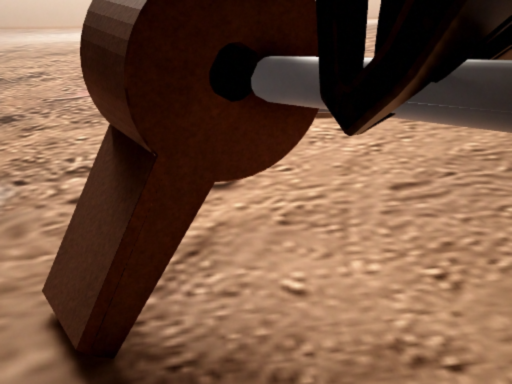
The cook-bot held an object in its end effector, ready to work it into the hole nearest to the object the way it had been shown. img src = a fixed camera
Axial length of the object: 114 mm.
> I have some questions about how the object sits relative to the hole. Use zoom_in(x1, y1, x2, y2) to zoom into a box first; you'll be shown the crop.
zoom_in(210, 10, 380, 180)
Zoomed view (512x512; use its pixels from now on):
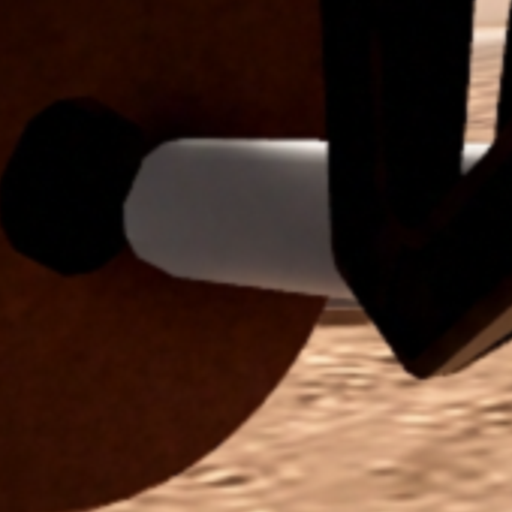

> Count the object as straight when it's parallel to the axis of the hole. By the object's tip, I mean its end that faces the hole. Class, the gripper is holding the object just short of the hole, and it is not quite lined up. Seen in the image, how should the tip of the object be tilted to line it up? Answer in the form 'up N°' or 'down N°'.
up 7°

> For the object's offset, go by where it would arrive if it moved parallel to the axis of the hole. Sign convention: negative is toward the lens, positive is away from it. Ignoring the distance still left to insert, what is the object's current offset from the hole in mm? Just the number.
10.9

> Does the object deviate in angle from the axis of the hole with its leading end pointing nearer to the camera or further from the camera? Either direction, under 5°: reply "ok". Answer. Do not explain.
ok

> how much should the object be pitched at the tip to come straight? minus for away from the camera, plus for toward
+4°
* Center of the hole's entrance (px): (76, 187)
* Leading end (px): (181, 208)
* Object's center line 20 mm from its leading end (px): (294, 216)
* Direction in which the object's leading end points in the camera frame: [-0.47, -0.17, 0.86]
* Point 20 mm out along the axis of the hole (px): (186, 226)
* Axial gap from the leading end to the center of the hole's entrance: 1.0 mm
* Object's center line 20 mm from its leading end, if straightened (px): (296, 247)
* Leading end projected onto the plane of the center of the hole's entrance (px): (176, 206)
